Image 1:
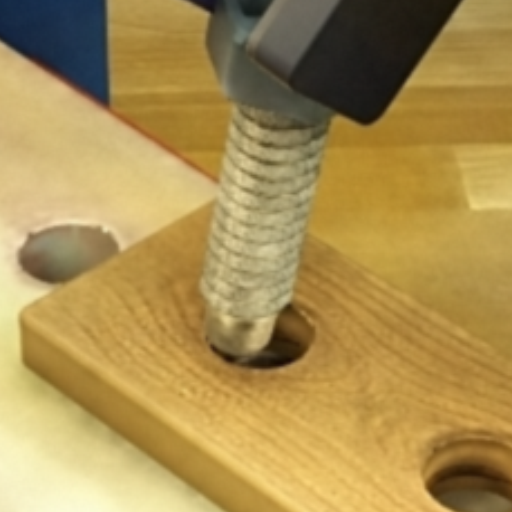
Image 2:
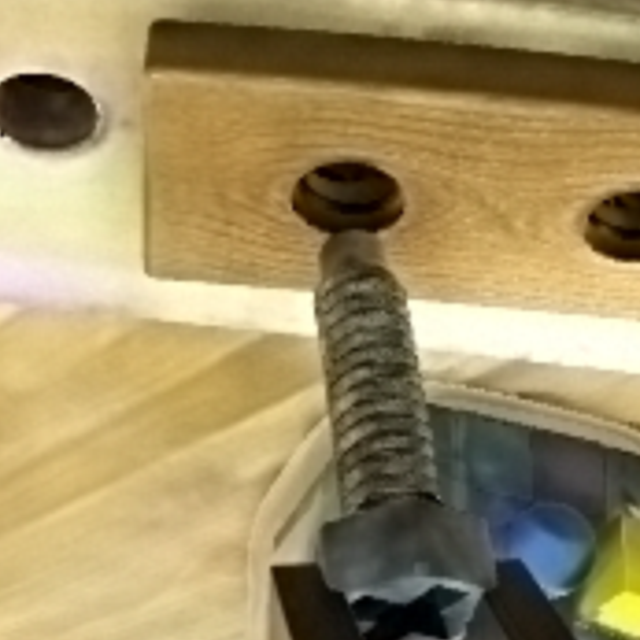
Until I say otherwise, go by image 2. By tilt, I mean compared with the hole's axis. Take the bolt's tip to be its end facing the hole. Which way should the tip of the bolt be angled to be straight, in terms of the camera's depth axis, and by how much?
Toward the camera, 1.9°
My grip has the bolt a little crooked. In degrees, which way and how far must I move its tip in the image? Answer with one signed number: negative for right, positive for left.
-8.2°
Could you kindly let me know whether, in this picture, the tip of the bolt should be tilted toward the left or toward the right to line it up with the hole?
The tip should be tilted toward the right.
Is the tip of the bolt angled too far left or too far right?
Too far left
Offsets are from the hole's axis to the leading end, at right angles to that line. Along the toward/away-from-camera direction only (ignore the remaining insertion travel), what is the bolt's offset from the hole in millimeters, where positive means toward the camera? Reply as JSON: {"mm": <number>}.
{"mm": -5}
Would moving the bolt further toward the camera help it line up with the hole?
Yes
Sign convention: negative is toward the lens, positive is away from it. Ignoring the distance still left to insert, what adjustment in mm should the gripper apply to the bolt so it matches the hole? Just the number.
-5
